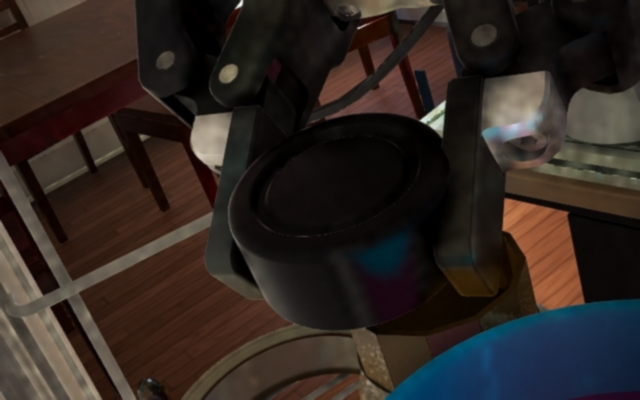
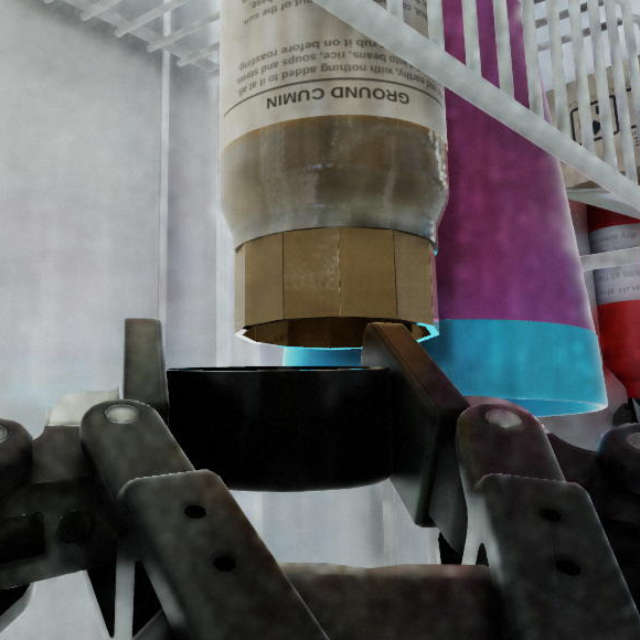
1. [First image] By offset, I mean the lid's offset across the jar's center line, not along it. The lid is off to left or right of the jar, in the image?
Left
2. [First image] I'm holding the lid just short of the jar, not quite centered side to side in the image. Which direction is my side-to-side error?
Leftward.
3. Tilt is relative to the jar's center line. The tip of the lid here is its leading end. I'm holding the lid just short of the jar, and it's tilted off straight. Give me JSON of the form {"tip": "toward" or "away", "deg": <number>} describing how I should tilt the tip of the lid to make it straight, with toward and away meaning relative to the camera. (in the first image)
{"tip": "toward", "deg": 8}
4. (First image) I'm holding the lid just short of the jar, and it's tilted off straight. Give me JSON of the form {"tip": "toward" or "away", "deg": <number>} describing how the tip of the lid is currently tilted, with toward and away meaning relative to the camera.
{"tip": "away", "deg": 8}
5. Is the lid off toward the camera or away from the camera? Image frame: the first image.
away from the camera
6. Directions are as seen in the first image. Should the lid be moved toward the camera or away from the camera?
toward the camera
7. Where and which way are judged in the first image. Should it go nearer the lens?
Yes
